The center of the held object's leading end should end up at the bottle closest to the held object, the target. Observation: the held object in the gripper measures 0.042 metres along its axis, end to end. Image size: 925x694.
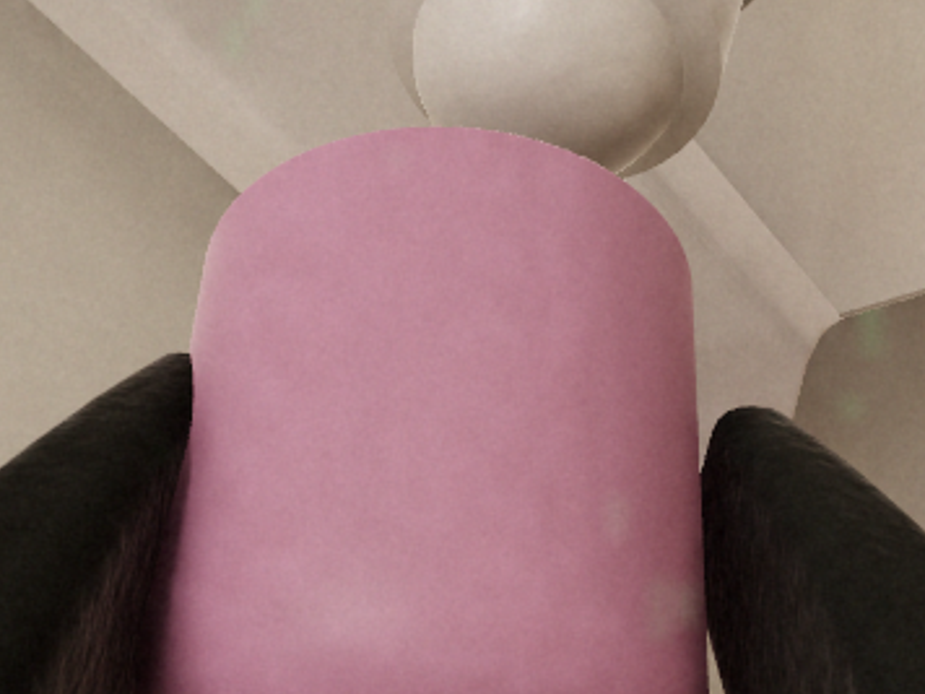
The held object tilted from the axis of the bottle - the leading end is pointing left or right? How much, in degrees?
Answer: 13° left
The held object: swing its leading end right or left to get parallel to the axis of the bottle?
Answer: Right
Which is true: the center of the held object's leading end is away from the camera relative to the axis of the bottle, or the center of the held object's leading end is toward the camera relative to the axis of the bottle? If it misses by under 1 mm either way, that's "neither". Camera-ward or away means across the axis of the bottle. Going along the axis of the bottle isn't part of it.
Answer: Toward
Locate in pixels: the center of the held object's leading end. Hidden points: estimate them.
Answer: [444, 302]
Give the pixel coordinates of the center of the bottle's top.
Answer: [516, 144]
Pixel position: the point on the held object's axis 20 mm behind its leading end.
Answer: [428, 531]
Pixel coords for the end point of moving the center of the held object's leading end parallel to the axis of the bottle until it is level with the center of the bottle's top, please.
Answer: [513, 120]
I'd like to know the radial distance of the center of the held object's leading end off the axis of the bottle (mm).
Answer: 3
